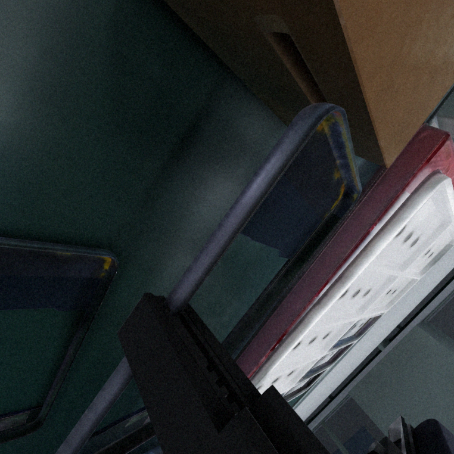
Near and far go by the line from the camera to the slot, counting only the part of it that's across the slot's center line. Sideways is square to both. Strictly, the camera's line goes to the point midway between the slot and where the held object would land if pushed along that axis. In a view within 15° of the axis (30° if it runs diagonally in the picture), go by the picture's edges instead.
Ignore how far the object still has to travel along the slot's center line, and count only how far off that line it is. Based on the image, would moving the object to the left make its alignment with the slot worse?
No
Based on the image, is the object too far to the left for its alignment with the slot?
No
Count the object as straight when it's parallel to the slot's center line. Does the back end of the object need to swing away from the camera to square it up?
Yes
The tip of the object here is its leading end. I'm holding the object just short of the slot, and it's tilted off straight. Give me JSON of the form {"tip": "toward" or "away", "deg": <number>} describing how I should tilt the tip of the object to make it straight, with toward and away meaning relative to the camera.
{"tip": "toward", "deg": 7}
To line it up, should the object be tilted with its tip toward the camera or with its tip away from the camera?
Tilt it 7° with its tip toward the camera.
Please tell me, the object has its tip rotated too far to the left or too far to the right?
Too far to the right.
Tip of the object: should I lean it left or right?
Left.
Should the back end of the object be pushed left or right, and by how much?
Right, 3°
